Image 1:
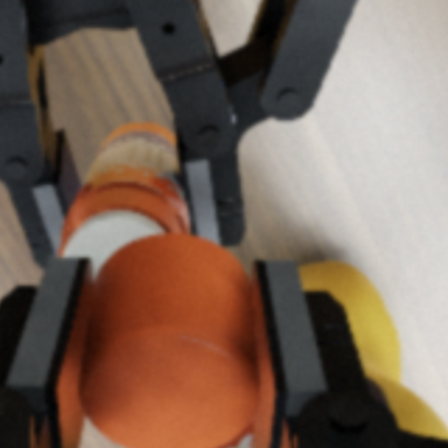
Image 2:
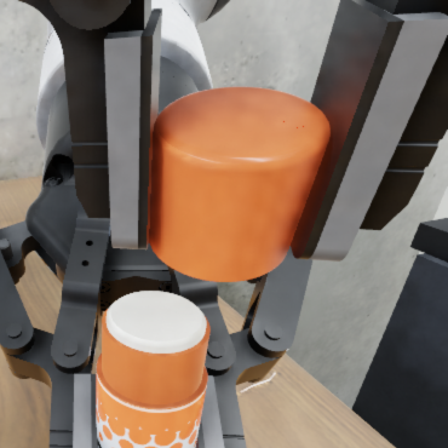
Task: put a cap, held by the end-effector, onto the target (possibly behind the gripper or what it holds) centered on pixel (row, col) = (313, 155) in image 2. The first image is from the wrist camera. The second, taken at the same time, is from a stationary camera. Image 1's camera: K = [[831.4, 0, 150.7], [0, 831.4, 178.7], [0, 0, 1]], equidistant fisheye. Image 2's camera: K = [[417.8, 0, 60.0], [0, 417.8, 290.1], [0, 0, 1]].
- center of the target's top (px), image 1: (118,269)
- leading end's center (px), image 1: (172,299)
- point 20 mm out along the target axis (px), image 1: (108,308)
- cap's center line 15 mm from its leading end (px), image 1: (170,358)
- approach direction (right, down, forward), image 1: [0.05, -0.23, 0.97]
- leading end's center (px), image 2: (215,234)
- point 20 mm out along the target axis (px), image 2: (161,233)
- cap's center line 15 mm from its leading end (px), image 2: (228,170)
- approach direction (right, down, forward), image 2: [0.05, 0.86, 0.51]
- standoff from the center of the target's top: 19.5 mm
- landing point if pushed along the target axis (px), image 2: (203,313)
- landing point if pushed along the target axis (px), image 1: (174,262)

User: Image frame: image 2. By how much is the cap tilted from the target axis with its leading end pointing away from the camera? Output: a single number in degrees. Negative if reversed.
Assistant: 17

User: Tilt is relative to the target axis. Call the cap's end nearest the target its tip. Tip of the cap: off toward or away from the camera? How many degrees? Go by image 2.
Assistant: Away, 17°

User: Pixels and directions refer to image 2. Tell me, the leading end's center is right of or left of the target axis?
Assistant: right

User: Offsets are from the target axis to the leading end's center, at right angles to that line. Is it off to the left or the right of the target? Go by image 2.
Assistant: right

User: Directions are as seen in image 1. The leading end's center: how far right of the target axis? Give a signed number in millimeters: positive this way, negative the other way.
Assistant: 10.5

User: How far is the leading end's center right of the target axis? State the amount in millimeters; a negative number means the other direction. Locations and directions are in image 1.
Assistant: 10.5
